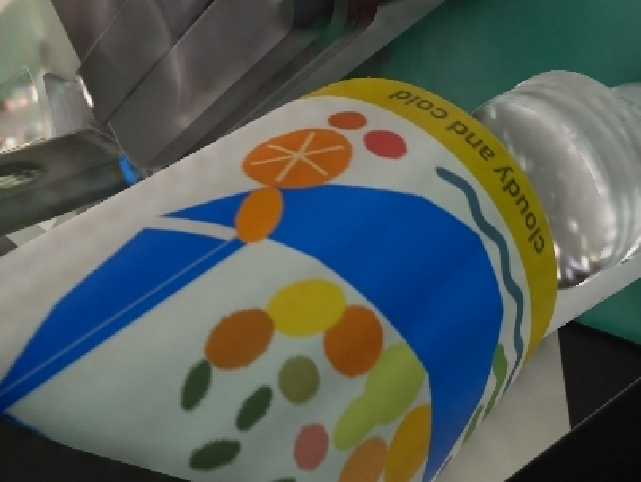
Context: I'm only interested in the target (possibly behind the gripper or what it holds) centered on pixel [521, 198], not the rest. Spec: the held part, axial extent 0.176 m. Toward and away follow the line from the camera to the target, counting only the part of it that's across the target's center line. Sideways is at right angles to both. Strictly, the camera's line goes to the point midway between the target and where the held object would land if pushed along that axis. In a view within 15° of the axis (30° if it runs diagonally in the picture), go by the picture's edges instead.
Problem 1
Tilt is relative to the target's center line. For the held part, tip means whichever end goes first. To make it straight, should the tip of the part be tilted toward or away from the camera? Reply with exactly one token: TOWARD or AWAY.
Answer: TOWARD
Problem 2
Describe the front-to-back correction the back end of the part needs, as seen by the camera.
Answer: Leaning away from the camera
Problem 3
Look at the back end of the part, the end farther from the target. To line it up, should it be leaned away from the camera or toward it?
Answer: Away
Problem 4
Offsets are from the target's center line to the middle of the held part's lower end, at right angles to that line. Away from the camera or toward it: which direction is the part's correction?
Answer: Toward the camera.
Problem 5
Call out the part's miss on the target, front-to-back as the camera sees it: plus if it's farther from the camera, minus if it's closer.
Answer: +11.4 mm
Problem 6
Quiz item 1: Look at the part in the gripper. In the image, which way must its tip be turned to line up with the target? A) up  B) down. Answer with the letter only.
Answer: B
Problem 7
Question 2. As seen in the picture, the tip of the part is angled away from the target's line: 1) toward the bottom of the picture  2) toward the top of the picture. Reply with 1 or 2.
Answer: 2
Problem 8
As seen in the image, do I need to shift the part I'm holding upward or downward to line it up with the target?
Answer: downward
